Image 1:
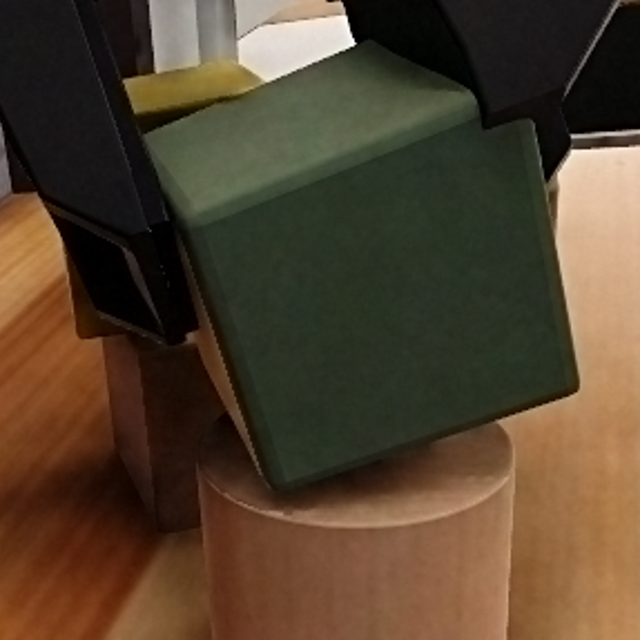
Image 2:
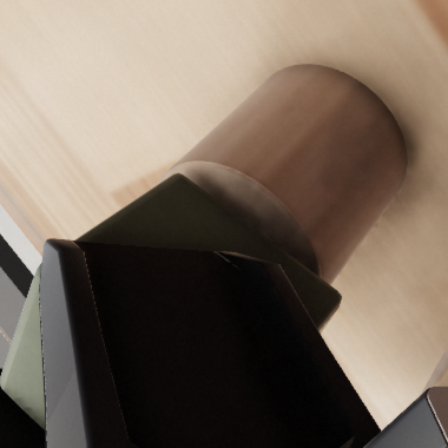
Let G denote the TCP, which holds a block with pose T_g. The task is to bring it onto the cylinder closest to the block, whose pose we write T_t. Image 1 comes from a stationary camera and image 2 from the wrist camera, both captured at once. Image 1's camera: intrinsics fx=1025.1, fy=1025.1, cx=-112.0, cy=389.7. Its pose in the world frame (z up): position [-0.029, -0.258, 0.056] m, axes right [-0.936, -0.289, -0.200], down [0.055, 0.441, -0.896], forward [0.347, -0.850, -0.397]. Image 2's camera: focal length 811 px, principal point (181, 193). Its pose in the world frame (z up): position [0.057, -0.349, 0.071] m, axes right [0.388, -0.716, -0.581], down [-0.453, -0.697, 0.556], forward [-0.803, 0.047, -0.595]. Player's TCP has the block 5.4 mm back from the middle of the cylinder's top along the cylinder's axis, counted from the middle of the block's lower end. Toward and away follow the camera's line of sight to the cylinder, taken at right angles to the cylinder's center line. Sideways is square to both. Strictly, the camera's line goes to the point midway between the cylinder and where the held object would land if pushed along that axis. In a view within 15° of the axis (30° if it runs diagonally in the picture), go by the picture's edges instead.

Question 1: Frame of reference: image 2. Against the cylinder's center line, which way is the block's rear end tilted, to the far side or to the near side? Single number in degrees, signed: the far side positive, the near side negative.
-12.4
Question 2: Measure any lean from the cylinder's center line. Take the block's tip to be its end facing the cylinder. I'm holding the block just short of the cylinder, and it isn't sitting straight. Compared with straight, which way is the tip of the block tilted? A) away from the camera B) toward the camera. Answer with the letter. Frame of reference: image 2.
A
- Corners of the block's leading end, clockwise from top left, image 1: (202, 365), (445, 277), (591, 393), (271, 497)
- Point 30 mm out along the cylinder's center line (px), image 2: (96, 396)
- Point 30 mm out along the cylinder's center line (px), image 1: (338, 140)
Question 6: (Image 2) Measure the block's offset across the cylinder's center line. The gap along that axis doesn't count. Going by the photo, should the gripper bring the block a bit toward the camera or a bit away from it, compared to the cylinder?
A bit toward the camera, 2.4 mm.
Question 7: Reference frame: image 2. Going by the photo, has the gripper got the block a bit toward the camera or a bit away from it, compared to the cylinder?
A bit away from the camera, 2.4 mm.
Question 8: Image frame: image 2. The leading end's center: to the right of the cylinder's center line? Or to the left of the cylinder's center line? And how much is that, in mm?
Right, 3.5 mm
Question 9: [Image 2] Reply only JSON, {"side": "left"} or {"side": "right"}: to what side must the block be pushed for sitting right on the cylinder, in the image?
{"side": "left"}
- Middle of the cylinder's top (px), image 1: (346, 444)
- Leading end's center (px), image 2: (222, 294)
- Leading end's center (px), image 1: (366, 377)
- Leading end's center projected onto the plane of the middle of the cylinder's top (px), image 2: (243, 271)
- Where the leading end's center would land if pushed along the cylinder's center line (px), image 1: (367, 425)
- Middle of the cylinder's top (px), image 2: (231, 247)
